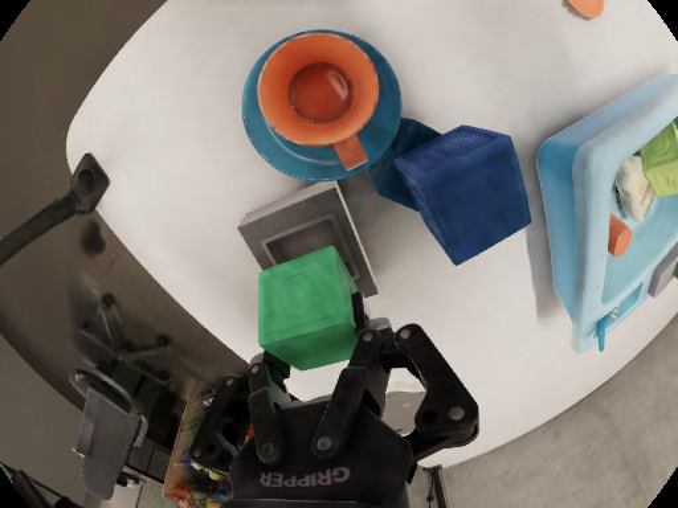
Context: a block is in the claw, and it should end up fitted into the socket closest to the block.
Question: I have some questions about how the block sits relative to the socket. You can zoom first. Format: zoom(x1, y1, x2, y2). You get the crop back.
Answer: zoom(210, 140, 450, 380)
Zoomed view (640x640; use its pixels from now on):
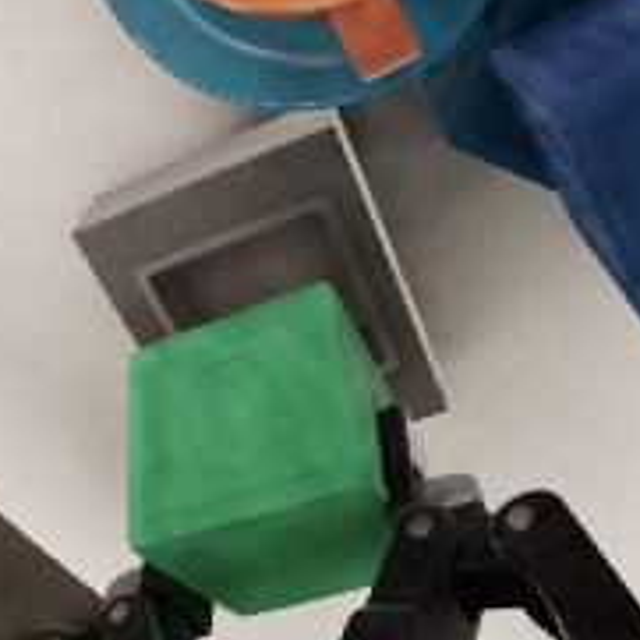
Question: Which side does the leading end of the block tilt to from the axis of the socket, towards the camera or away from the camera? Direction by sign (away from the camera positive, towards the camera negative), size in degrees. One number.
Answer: -15.9
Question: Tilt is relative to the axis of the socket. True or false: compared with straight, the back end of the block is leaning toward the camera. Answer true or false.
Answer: false
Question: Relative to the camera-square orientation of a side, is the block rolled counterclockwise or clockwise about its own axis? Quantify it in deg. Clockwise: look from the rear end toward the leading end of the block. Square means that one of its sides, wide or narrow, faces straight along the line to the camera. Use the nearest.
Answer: counterclockwise, 20.1°
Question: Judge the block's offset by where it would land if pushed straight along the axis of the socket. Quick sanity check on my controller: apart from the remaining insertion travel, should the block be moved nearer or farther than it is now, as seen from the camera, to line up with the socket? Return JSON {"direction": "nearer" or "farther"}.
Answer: {"direction": "farther"}
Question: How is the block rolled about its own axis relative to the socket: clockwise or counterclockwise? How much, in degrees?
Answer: counterclockwise, 0.1°
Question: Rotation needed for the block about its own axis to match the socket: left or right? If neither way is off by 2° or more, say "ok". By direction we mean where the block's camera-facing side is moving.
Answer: ok
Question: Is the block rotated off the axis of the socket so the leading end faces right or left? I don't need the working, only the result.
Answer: left
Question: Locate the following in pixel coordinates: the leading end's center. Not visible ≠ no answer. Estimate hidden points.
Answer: (268, 375)
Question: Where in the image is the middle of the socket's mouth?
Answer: (270, 321)
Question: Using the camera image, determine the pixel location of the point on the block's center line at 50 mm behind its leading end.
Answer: (290, 550)
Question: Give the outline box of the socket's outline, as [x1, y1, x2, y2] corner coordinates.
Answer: [145, 207, 388, 416]
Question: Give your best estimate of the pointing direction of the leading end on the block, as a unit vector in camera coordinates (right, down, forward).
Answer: [-0.16, -0.72, 0.67]
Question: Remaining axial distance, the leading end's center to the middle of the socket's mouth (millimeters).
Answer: 34 mm
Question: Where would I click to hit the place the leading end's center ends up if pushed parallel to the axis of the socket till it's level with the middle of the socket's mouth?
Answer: (273, 310)
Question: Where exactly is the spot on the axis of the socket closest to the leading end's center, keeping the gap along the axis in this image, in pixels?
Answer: (264, 387)
